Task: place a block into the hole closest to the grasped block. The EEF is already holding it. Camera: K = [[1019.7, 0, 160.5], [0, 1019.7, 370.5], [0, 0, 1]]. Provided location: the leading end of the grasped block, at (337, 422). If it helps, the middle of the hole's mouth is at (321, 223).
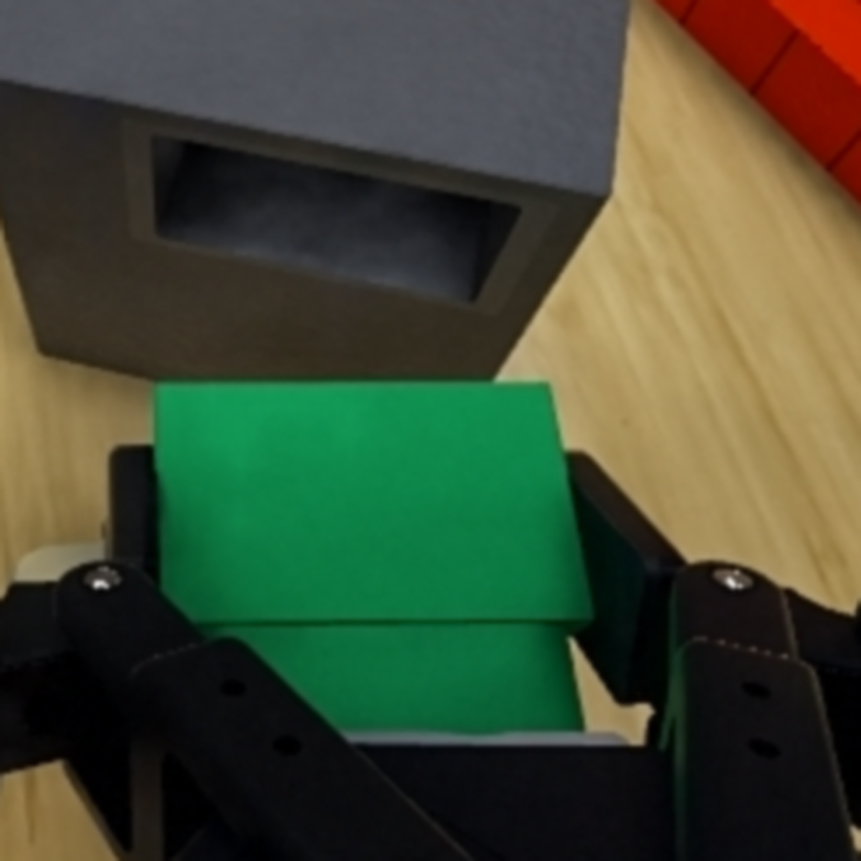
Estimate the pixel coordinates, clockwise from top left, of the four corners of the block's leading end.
(154, 382), (552, 381), (493, 457), (153, 458)
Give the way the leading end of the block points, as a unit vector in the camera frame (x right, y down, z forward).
[-0.01, -0.89, 0.46]
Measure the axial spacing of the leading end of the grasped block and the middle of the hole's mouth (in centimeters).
3.74 cm
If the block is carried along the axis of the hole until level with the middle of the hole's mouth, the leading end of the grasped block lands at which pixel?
(374, 243)
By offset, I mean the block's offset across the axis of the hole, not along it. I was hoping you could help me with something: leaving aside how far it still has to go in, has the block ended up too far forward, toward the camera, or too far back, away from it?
back
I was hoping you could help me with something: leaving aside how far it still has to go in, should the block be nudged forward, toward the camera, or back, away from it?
forward
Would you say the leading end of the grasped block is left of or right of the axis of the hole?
right
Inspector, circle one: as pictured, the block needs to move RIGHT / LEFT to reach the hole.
Left
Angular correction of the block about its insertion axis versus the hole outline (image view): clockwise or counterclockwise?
counterclockwise
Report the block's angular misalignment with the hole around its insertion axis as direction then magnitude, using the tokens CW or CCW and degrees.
CW 2
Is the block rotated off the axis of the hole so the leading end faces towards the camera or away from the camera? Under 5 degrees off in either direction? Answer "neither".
neither
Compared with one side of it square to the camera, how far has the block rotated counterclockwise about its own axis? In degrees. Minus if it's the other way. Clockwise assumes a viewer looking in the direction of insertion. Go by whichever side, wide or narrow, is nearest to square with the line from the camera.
-12
